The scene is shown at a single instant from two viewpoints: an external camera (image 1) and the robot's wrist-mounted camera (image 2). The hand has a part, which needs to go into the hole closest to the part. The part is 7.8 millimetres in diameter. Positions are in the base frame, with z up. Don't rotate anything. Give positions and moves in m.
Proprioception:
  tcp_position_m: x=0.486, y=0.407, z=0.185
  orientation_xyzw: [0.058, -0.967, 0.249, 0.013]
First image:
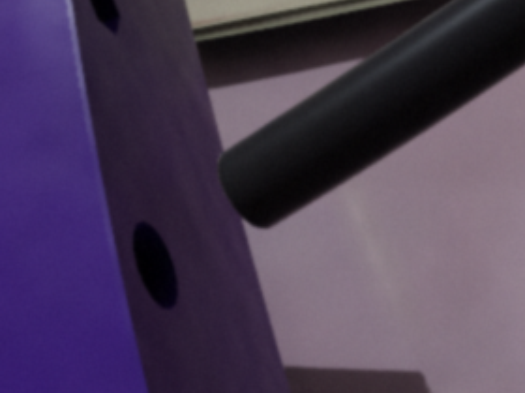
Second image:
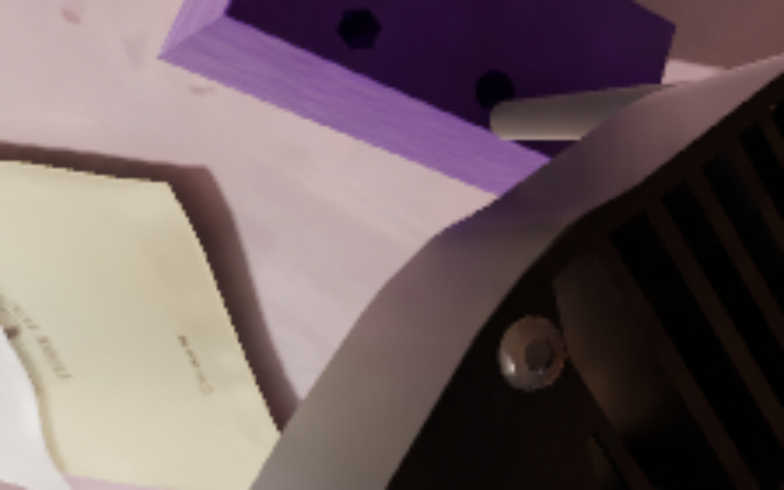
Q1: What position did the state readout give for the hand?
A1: x=0.486, y=0.407, z=0.185
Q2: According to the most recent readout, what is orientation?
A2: [0.058, -0.967, 0.249, 0.013]
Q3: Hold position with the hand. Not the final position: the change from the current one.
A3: x=0.000, y=0.000, z=0.000
